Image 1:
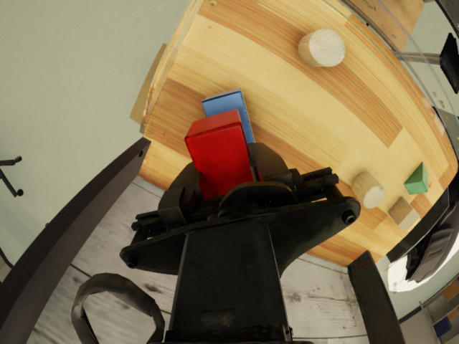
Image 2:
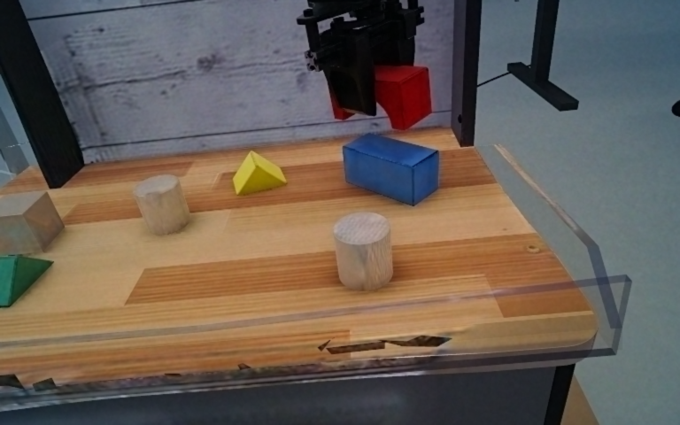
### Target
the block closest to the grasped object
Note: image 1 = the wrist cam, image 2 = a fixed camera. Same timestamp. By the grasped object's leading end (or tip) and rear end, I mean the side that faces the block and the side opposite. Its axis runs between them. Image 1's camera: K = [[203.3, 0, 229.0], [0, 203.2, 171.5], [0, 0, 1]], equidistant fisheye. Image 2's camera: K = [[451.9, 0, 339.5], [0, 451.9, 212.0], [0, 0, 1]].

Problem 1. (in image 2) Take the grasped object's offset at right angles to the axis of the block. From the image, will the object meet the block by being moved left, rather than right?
No

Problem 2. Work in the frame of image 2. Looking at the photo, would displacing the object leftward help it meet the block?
No

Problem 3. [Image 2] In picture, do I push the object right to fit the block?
Yes

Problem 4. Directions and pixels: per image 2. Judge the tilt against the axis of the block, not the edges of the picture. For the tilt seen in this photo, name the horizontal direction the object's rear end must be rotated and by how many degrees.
Right, 5°

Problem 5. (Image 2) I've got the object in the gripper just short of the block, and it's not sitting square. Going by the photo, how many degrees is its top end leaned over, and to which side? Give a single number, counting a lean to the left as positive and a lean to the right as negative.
5°

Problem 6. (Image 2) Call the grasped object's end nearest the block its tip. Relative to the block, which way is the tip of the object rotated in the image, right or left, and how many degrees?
Right, 5 degrees

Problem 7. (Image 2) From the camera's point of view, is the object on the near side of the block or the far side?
The far side.

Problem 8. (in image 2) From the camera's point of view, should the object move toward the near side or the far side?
Toward the near side.

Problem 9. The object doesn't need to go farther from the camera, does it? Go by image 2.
No, it doesn't.
